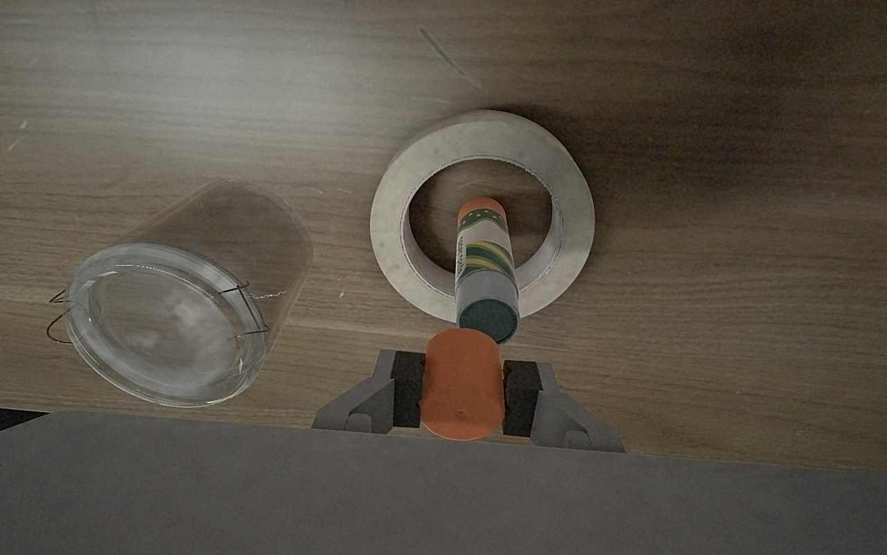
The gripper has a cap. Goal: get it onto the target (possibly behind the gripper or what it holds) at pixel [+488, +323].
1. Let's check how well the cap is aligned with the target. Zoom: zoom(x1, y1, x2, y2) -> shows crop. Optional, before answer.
zoom(350, 250, 530, 430)
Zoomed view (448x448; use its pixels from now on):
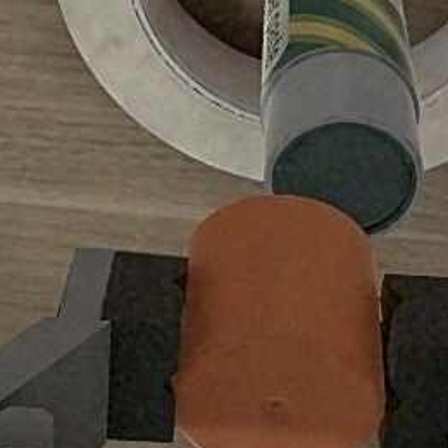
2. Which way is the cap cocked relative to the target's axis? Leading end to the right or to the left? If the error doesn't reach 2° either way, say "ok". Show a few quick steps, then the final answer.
Leading end at [279, 266]
20 mm back along its center line: [276, 382]
If it were straight, that would be at [277, 373]
The difference has a component of 0.8 px to the left
At about 8.1 px/mm, that's 0.8 / 8.1 = 0.1 mm
Its tail end leans asin(0.1 / 20) = 0° that way
Answer: ok
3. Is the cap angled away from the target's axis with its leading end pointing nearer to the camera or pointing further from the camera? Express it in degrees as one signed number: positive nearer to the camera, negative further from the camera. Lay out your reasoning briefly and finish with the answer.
If it were straight, the cap would be seen about 40° from end-on
It's seen about 45° from end-on
Its tail end leans 45 - 40 = 5° further from the camera, so its leading end points nearer to the camera
Answer: 5
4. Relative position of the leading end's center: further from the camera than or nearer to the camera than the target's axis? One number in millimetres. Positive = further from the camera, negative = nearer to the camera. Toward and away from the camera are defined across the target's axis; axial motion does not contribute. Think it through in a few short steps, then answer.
Leading end at [279, 266], target at [343, 182]
Gap along the axis ≈ 20.0 mm
Pushed straight on, it lands at [280, 180]
Its miss has a component of 3.6 px nearer to the camera
Scale that way ≈ 5.31 px/mm
Offset = 3.6 / 5.31 = 0.7 mm
Answer: -0.7
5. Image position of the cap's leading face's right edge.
[376, 265]
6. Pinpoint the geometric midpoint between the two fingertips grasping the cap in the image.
[282, 300]
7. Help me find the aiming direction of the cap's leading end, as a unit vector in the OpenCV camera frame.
[0.05, -0.58, 0.81]
